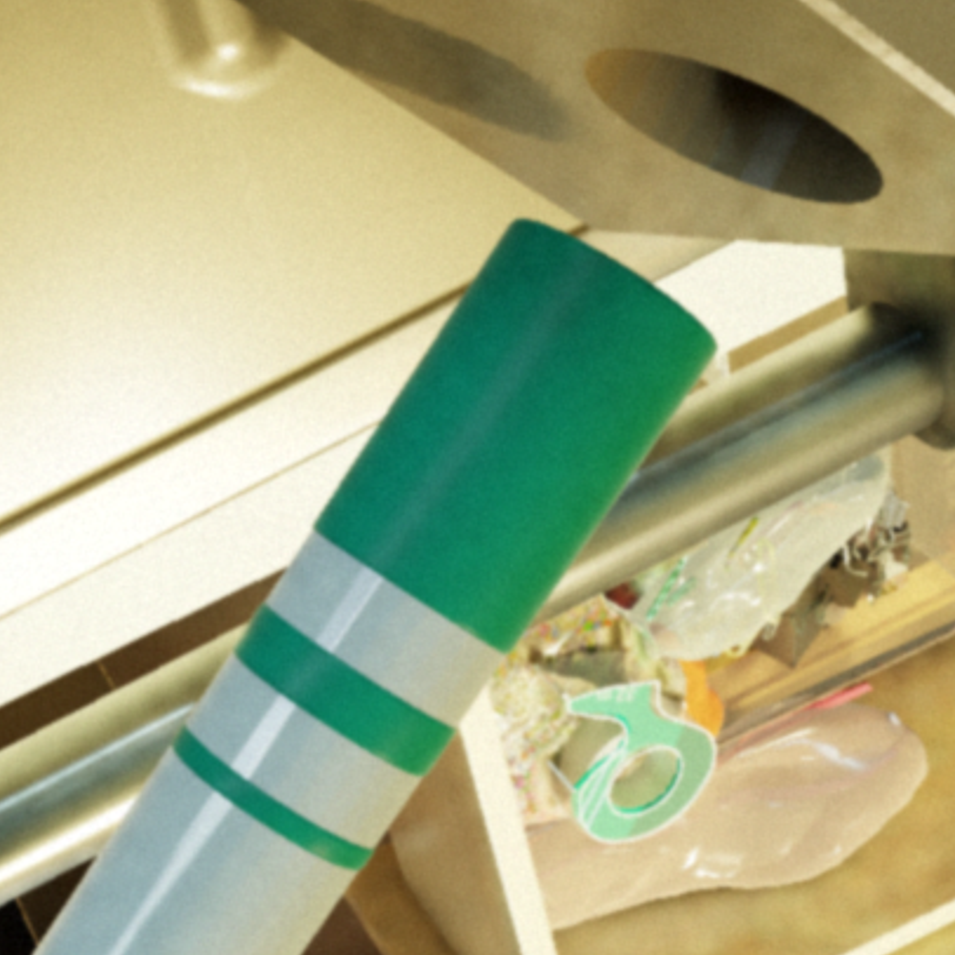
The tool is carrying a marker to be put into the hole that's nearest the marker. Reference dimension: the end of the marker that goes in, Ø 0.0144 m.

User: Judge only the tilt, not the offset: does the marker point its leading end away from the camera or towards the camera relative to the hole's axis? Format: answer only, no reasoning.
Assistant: towards

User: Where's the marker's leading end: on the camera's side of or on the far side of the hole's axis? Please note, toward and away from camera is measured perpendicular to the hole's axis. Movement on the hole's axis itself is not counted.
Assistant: far side

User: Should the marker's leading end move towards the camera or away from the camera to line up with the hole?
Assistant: towards

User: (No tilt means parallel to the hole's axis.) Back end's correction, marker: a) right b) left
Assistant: a

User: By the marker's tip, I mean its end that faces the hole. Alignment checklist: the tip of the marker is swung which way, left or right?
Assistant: right
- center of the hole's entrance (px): [730, 128]
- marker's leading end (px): [616, 282]
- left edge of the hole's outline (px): [583, 64]
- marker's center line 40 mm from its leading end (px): [246, 833]
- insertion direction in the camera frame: [0.43, -0.89, -0.12]
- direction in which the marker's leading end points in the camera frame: [0.54, -0.82, -0.19]
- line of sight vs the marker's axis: 81 degrees
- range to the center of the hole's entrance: 12.1 cm
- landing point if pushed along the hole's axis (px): [677, 161]
